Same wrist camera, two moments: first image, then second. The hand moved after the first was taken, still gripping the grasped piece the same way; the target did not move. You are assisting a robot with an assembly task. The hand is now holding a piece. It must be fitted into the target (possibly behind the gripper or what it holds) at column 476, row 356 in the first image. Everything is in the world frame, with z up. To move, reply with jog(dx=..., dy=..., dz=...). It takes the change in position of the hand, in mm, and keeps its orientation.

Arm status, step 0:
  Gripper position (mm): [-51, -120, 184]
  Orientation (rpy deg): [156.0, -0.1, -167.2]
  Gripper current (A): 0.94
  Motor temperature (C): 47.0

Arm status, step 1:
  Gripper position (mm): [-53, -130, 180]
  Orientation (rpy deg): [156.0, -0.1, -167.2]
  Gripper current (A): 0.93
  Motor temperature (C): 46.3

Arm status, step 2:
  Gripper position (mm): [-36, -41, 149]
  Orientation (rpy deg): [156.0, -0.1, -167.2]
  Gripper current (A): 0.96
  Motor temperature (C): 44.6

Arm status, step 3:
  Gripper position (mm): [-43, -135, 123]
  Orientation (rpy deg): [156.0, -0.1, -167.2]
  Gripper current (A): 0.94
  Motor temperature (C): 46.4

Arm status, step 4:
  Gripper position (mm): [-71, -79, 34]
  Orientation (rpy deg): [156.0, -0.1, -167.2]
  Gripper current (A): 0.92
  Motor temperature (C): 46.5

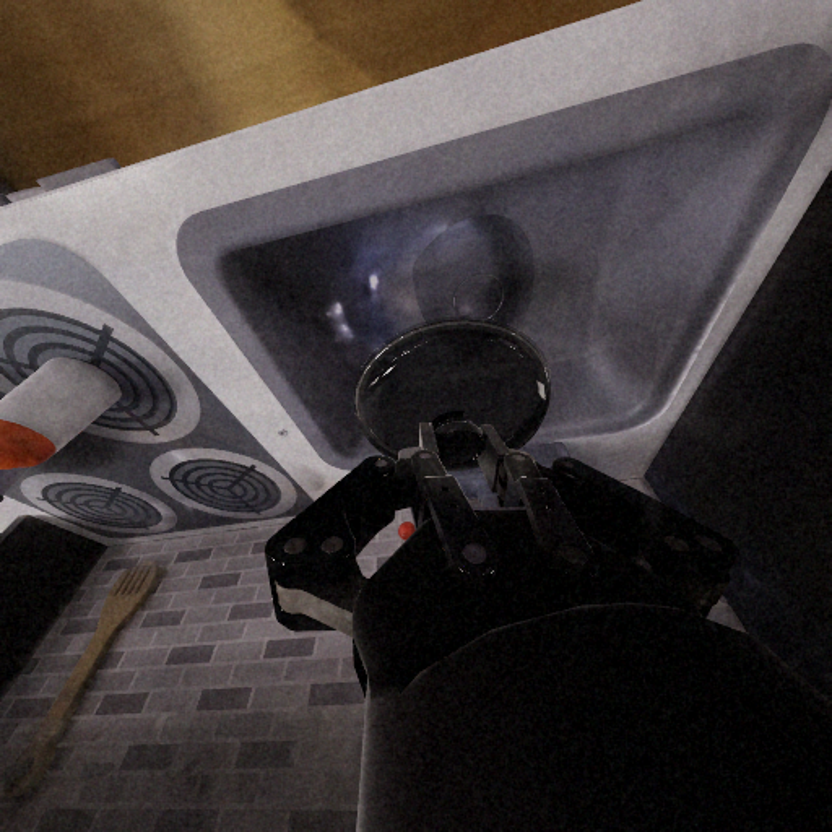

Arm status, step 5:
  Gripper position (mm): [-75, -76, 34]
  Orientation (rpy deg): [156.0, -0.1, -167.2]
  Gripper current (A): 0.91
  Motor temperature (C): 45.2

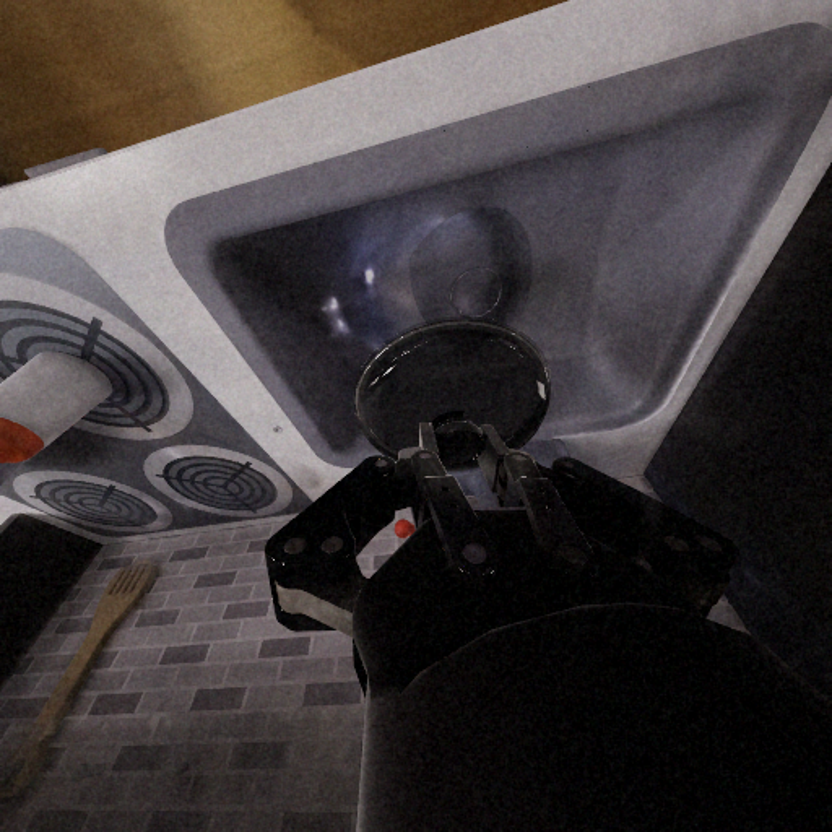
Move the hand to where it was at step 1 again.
jog(dx=22, dy=-54, dz=146)
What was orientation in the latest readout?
[156.0, -0.1, -167.2]
